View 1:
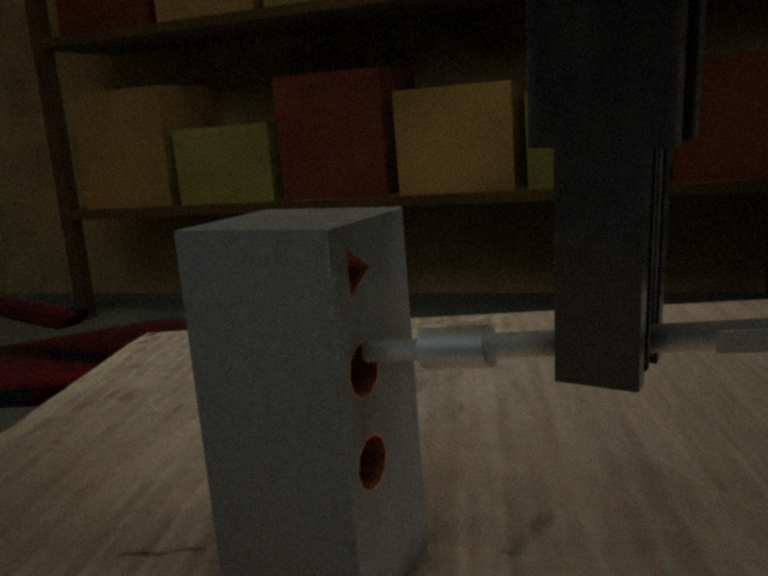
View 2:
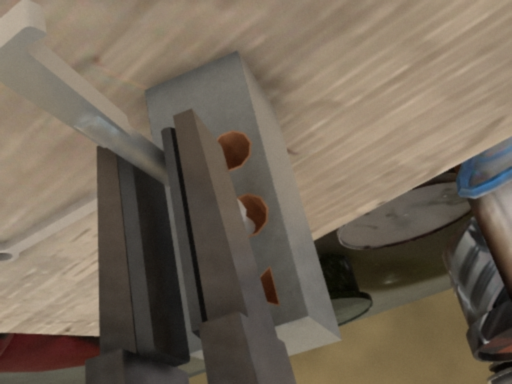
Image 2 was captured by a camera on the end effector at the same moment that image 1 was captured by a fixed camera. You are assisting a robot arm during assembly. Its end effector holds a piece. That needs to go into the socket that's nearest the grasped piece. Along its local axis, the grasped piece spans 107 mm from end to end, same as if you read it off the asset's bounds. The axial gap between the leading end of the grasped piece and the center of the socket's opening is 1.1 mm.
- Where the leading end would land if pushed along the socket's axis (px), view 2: [249, 228]
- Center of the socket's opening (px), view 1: [364, 369]
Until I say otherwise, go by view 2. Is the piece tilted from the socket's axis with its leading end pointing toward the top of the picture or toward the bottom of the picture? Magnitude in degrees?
Up, 6.2 degrees
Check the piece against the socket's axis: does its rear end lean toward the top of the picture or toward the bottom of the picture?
Down
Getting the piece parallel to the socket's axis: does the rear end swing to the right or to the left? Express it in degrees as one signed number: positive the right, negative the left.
-2.6
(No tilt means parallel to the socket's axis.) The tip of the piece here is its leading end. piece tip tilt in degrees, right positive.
-2.6
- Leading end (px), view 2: [247, 227]
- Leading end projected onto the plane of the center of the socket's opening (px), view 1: [363, 351]
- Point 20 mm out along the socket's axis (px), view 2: [219, 190]
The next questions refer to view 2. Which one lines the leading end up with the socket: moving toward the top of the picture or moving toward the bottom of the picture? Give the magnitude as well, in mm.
Up, 4.1 mm
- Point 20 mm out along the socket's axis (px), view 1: [444, 376]
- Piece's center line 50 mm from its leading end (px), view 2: [175, 176]
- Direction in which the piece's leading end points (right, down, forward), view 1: [-0.86, 0.08, 0.51]
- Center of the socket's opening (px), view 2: [246, 215]
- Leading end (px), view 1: [367, 351]
